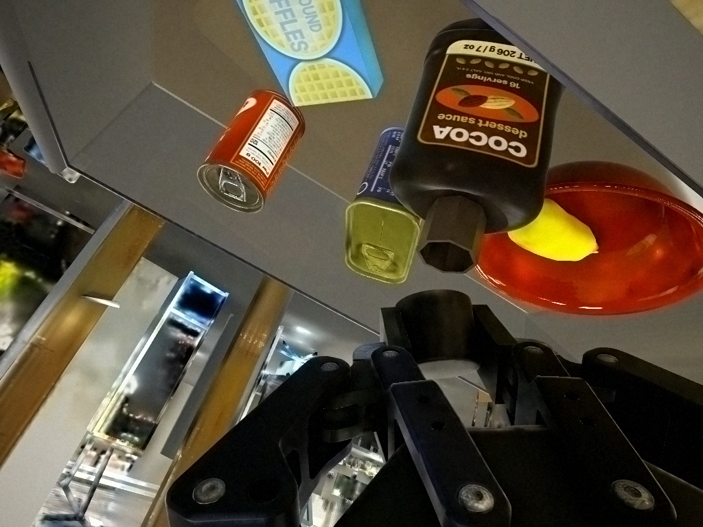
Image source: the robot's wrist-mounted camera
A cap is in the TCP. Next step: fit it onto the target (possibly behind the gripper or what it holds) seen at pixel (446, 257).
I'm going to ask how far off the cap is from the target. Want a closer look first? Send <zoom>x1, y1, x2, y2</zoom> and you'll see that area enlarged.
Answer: <zoom>340, 210, 530, 400</zoom>
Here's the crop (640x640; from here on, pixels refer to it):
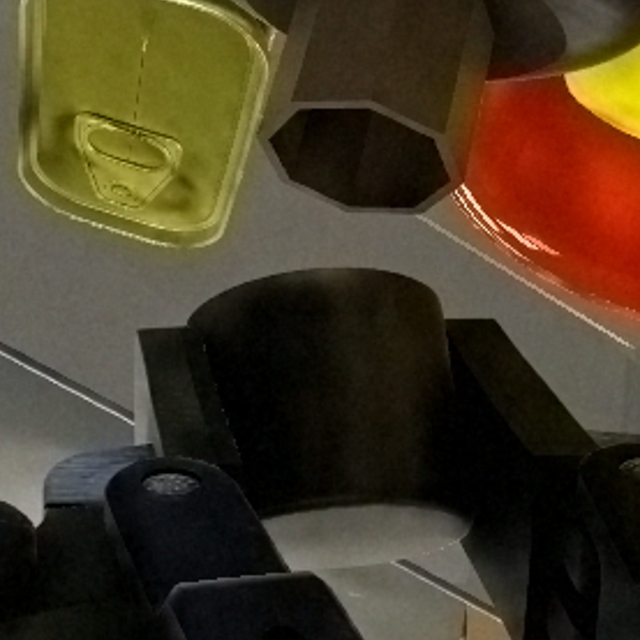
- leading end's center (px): (310,319)
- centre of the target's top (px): (358,160)
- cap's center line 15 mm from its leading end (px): (325,440)
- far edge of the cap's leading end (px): (297,364)
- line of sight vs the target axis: 57°
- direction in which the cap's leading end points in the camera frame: [-0.02, -0.88, 0.48]
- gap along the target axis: 19.8 mm
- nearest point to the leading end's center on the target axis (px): (322,300)
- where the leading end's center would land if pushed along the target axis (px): (345,182)

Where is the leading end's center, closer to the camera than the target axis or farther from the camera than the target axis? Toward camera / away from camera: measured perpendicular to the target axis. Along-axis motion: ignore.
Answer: farther

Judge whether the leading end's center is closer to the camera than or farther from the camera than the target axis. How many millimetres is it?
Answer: 5.6 mm farther

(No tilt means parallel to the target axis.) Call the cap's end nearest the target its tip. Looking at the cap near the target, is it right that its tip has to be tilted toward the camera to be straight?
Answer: No
